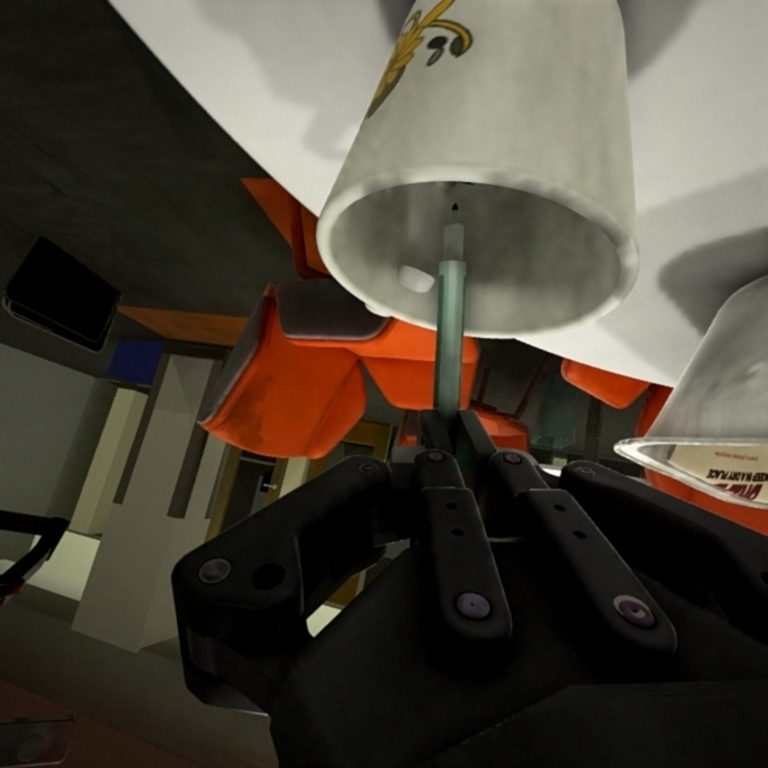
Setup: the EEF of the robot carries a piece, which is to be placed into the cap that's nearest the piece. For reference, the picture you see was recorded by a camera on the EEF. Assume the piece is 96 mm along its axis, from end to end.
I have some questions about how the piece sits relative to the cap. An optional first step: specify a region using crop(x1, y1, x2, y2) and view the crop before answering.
crop(390, 170, 520, 300)
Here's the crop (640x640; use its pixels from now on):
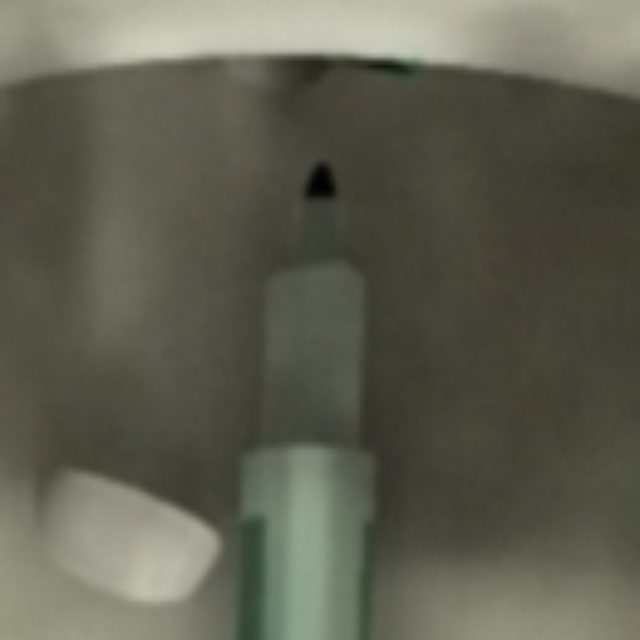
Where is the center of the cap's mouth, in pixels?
(352, 56)
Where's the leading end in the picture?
(321, 163)
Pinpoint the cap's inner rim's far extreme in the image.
(350, 62)
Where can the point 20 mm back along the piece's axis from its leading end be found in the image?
(310, 438)
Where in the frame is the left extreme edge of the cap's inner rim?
(303, 44)
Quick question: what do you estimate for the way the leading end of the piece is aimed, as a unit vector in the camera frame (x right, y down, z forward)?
[0.03, -1.00, -0.07]
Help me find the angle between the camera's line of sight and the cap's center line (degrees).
83°
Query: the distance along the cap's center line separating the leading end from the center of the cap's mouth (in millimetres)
7.1 mm
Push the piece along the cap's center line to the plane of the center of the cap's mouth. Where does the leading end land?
(349, 60)
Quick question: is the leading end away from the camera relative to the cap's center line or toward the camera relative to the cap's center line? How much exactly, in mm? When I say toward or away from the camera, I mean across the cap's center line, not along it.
Can't tell exactly from this view: somewhere between 6.0 mm toward and 6.0 mm away. I'd look again from closer, or from another side.
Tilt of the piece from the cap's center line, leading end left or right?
Left
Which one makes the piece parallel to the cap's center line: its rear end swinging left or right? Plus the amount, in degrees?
Left, 13°
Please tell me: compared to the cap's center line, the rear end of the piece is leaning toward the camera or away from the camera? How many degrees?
Toward, 14°
